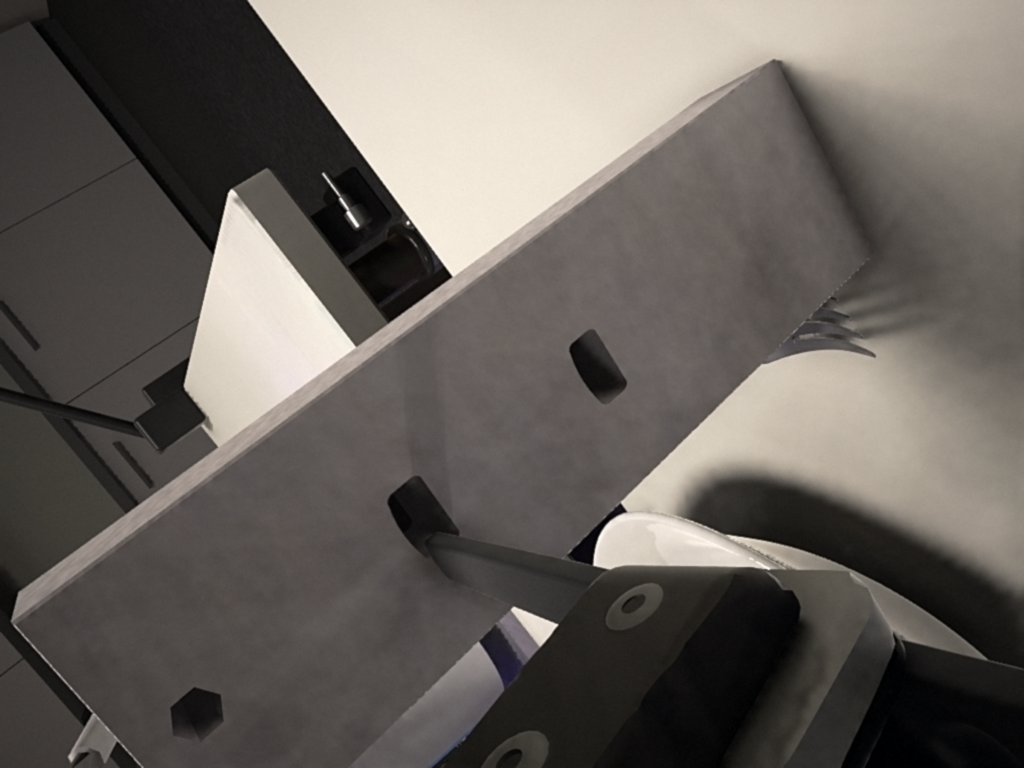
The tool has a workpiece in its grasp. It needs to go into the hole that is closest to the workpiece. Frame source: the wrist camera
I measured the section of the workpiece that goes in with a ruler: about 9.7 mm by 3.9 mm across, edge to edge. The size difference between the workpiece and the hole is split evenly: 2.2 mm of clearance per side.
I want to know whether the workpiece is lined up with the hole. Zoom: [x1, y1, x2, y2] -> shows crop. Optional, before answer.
[310, 440, 600, 730]
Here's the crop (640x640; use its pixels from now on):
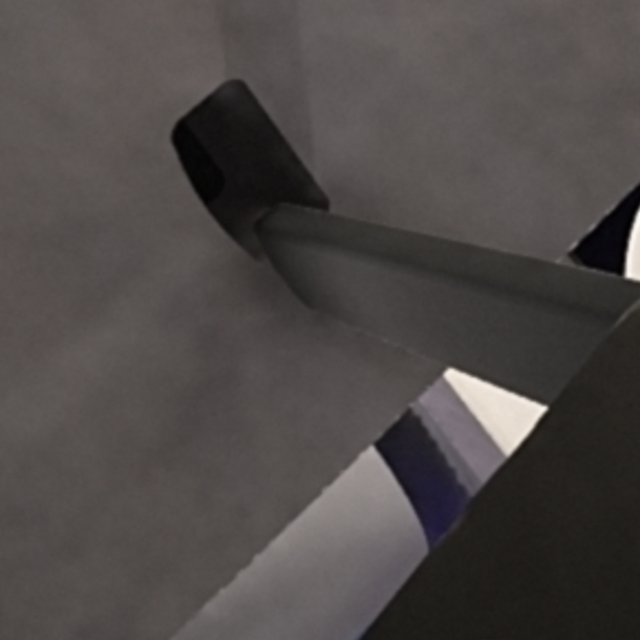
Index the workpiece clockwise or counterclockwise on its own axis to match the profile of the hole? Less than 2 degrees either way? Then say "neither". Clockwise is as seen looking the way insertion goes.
neither
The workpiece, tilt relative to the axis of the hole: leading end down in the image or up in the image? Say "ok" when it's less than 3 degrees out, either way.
ok
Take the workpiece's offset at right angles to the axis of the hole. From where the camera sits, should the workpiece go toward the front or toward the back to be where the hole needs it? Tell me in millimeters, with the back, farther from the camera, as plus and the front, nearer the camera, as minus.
-4.5 mm
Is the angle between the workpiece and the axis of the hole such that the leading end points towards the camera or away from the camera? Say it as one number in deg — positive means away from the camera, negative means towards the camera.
1
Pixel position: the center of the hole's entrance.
(247, 175)
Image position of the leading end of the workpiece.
(288, 255)
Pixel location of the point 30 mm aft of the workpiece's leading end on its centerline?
(464, 314)
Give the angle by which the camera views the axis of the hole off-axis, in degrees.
23 degrees
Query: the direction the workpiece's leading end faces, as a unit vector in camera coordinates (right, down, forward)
[-0.45, 0.05, 0.89]
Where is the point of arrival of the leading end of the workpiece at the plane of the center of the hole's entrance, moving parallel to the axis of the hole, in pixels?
(281, 252)
